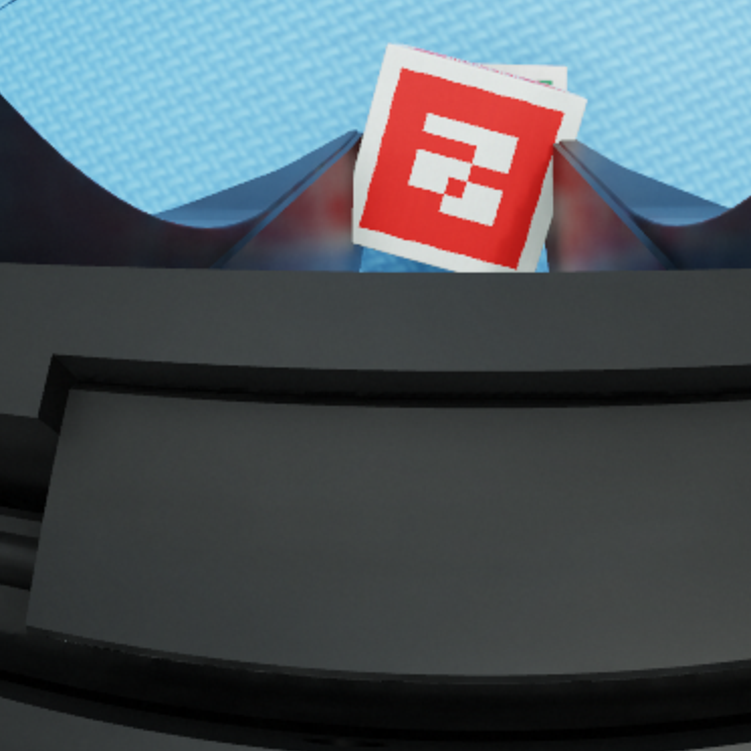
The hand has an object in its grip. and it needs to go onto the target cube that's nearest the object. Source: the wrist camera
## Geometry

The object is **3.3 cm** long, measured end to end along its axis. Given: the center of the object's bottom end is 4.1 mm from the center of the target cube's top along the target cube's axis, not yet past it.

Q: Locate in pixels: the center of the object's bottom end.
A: (459, 144)
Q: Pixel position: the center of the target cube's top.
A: (486, 142)
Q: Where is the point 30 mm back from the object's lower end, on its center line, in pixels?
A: (460, 167)
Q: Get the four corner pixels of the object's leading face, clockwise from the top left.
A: (401, 43), (561, 88), (515, 243), (360, 200)
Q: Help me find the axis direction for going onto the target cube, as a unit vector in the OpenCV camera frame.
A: [0.09, 0.01, 1.00]
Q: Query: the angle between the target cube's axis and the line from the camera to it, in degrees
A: 4°
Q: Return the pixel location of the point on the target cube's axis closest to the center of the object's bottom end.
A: (486, 141)
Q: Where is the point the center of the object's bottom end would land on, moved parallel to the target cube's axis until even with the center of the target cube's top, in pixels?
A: (460, 146)
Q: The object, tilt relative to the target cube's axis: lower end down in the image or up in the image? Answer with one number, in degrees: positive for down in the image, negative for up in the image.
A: -11
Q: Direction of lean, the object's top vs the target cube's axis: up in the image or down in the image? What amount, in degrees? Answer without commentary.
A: down, 11°
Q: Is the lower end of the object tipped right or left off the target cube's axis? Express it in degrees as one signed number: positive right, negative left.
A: -1
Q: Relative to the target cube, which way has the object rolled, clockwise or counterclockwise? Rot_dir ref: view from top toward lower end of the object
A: clockwise
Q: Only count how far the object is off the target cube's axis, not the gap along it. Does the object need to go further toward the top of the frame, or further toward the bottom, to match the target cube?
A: Further toward the top
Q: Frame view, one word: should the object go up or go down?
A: up
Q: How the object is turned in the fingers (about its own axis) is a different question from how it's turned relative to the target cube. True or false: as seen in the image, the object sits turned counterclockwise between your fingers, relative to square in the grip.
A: False
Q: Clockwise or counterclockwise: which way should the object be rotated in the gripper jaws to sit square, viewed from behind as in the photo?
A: Counterclockwise
